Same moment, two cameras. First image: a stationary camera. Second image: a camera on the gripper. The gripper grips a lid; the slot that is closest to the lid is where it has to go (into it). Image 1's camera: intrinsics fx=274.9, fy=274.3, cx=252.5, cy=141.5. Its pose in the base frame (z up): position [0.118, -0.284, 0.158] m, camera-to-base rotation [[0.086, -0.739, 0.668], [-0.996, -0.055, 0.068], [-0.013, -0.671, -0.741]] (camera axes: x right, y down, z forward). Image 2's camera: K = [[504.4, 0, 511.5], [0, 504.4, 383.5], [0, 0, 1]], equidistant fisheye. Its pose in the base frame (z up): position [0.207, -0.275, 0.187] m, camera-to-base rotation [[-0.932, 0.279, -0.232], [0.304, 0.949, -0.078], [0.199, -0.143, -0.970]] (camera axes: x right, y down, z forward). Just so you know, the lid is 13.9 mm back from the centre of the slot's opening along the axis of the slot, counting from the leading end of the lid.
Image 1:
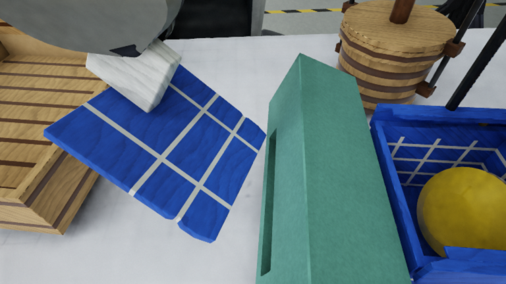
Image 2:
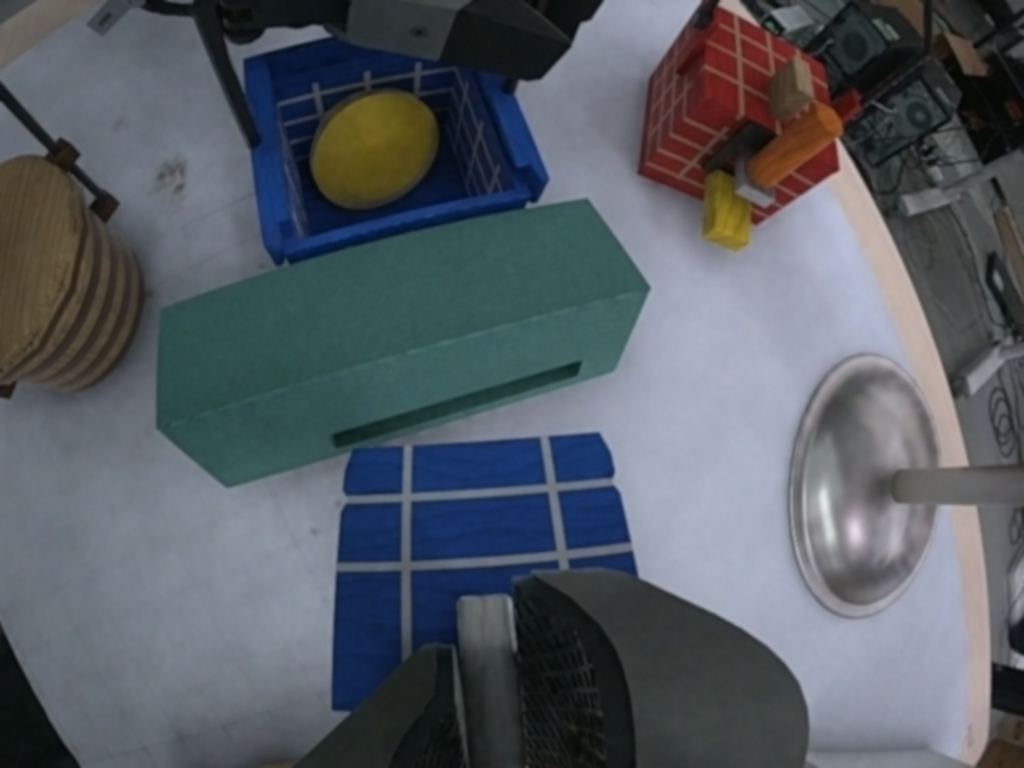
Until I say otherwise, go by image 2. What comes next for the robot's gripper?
Swing the lid's rear end 14 degrees right and 13 degrees away from the camera, pivoting on its leading end. Move the lid 2 mm away from the camera. Then guide it straight in.
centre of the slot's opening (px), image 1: (269, 189)
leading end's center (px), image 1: (244, 179)
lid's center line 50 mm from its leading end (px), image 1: (152, 111)
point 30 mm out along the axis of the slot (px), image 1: (209, 171)
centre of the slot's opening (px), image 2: (459, 404)
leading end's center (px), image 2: (476, 444)
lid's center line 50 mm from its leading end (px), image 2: (489, 631)
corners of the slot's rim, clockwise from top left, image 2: (326, 435), (583, 359), (577, 376), (335, 449)
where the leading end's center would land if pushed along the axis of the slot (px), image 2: (459, 400)
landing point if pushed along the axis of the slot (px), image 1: (271, 187)
